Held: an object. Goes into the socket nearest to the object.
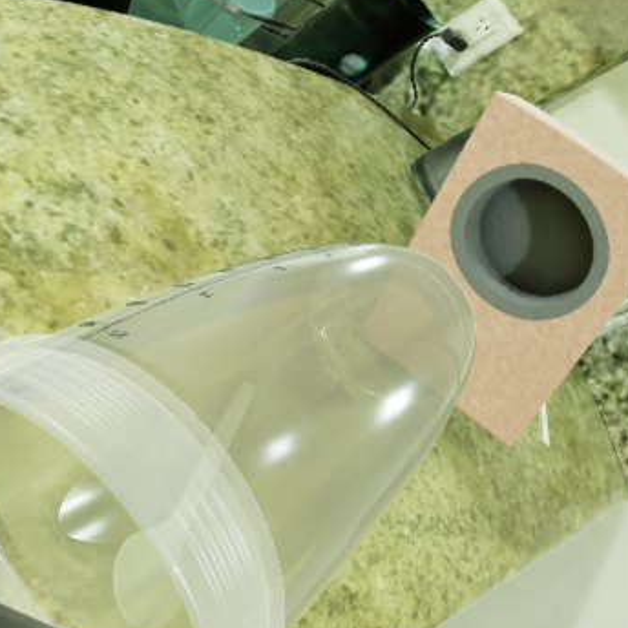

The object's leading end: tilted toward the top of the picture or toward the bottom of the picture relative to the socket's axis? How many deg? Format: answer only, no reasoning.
2 deg up

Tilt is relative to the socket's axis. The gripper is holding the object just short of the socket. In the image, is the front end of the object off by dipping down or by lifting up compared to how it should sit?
up

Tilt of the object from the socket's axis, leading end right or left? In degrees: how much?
1 deg right

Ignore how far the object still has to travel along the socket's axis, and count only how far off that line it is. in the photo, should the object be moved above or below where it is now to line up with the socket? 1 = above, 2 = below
1

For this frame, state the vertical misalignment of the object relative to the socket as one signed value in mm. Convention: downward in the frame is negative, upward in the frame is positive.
-8 mm
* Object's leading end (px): (397, 325)
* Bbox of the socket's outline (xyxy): [464, 178, 593, 306]

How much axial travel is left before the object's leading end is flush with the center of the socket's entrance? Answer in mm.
Hard to tell from this far: probably 167 to 215 mm. A closer look would help.
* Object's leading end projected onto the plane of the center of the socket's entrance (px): (516, 252)
